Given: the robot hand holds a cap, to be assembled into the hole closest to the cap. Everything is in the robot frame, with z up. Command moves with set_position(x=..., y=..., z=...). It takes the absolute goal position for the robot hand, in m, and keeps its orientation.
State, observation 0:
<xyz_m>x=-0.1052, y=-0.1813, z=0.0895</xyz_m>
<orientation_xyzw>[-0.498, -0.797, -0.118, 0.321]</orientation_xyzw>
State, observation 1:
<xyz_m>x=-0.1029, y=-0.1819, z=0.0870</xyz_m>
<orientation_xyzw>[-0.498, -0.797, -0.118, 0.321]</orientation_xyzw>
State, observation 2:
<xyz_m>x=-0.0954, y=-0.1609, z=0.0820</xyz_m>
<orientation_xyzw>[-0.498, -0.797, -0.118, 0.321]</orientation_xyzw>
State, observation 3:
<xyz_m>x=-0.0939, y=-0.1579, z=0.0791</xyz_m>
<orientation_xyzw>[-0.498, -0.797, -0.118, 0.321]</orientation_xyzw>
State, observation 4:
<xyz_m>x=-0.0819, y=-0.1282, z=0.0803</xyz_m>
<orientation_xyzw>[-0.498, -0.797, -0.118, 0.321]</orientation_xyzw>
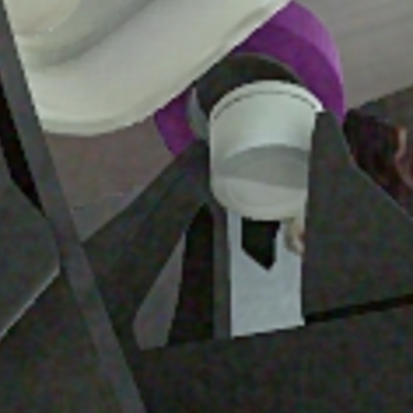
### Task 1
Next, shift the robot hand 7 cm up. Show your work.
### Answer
Now at x=-0.0819, y=-0.1282, z=0.0803
Move by x=0.0000, y=0.0000, z=0.0700
x: -0.0819 + 0.0000 = -0.0819
y: -0.1282 + 0.0000 = -0.1282
z: 0.0803 + 0.0700 = 0.1503
Final answer: set_position(x=-0.0819, y=-0.1282, z=0.1503)

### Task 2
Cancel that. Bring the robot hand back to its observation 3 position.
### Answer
set_position(x=-0.0939, y=-0.1579, z=0.0791)
